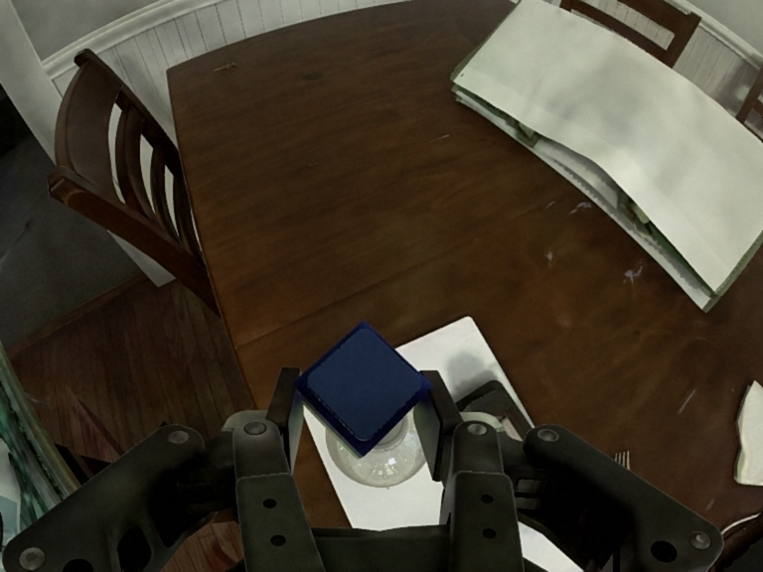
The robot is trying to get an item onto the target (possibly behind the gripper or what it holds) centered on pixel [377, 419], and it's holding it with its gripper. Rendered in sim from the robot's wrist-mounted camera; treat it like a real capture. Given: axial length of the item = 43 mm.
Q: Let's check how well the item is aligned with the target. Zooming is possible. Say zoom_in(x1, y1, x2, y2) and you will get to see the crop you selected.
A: zoom_in(270, 320, 450, 500)
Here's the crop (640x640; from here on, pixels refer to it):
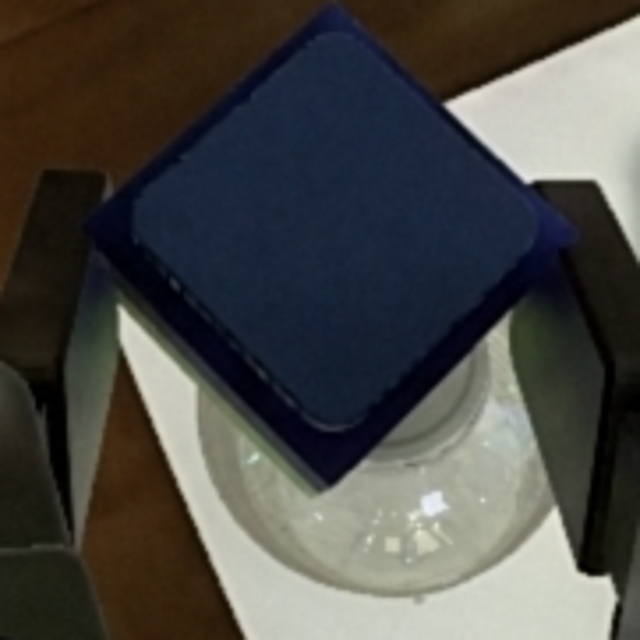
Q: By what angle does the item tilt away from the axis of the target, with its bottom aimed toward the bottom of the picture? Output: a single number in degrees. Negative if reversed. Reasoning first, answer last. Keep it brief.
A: Bottom at [311, 305]
30 mm back along its center line: [326, 253]
If it were straight, that would be at [288, 240]
The difference has a component of 11.5 px toward the bottom of the picture
At about 10.27 px/mm, that's 11.5 / 10.27 = 1.1 mm
Its back end leans asin(1.1 / 30) = 2° that way, so its bottom points toward the top of the picture
Final answer: -2
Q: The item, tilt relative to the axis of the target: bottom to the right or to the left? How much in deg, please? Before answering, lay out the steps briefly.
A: Bottom at [311, 305]
30 mm back along its center line: [326, 253]
If it were straight, that would be at [288, 240]
The difference has a component of 38.0 px to the right
At about 10.68 px/mm, that's 38.0 / 10.68 = 3.6 mm
Its back end leans asin(3.6 / 30) = 7° that way, so its bottom points to the left
Final answer: Left, 7 deg
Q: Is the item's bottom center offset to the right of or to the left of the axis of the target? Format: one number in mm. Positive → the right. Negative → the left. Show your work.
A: Bottom at [311, 305], target at [382, 356]
Gap along the axis ≈ 23.2 mm
Pushed straight on, it lands at [324, 341]
Its miss has a component of 57.9 px to the left
Scale that way ≈ 7.73 px/mm
Offset = 57.9 / 7.73 = 7.5 mm
Final answer: -7.5
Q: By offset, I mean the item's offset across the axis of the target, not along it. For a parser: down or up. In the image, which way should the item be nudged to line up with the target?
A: down
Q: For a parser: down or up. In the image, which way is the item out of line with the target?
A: up
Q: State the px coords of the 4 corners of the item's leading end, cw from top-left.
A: [114, 299], [312, 119], [506, 306], [311, 500]
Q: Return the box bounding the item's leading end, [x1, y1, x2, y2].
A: [114, 119, 506, 500]
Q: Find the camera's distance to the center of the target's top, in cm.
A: 18.2 cm
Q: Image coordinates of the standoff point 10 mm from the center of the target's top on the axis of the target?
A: [380, 342]
